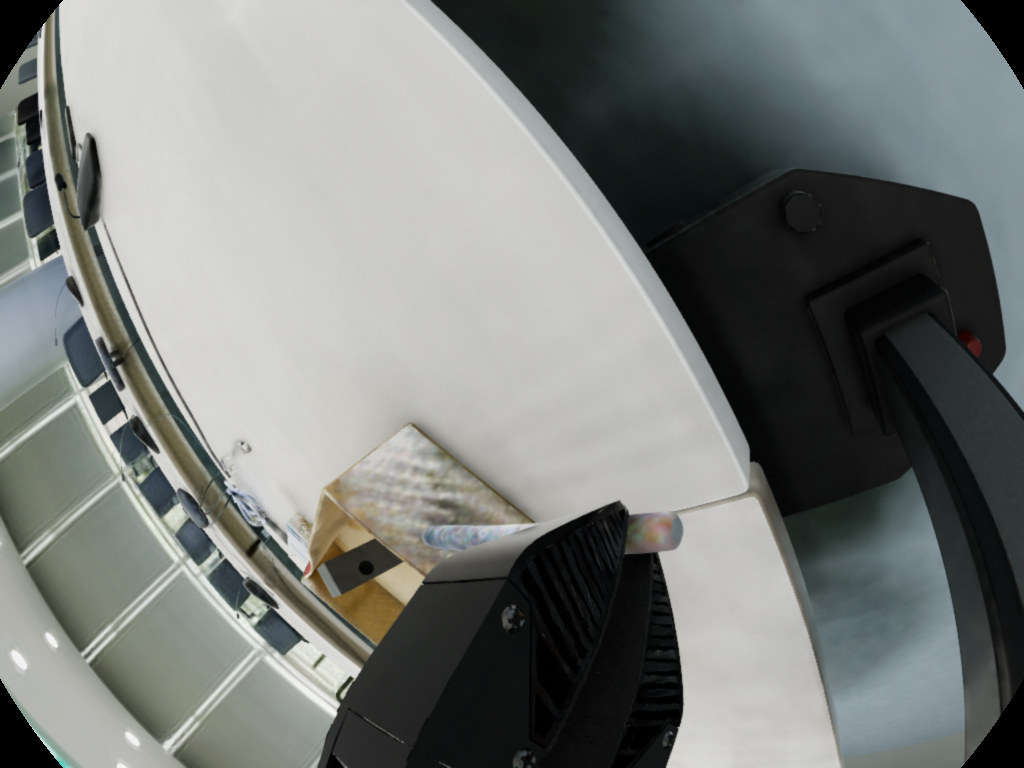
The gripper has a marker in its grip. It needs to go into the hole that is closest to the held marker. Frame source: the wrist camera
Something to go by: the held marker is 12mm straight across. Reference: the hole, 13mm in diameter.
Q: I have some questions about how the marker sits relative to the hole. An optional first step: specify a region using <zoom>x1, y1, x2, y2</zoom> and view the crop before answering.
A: <zoom>310, 460, 460, 610</zoom>
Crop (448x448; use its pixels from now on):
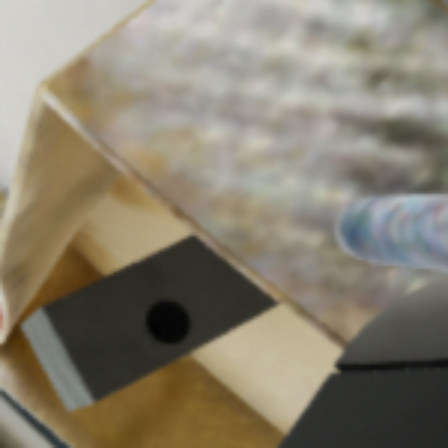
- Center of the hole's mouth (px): (168, 322)
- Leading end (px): (359, 228)
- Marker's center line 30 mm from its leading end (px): (437, 232)
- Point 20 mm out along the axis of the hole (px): (186, 312)
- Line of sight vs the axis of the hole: 16.3 degrees
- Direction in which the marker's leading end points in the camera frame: [-0.57, 0.30, 0.76]
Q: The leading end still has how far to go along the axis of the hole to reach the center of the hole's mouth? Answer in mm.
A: Unclear at this size: probably 118 to 155 mm. A closer look would settle it.
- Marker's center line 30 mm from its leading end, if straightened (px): (433, 189)
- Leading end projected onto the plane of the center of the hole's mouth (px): (163, 328)
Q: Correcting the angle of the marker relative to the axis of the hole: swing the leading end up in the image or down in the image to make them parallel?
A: Down
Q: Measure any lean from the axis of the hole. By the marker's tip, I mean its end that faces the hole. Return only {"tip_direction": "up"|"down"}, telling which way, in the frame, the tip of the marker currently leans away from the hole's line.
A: {"tip_direction": "up"}
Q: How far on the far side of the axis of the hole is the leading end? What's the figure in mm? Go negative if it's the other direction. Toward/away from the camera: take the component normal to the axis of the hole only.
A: -2
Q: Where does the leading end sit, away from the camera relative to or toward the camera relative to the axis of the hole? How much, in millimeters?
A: Toward, 2 mm
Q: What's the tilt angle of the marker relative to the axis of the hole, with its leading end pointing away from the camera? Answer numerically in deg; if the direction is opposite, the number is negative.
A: 5.6
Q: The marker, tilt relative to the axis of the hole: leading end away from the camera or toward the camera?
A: Away
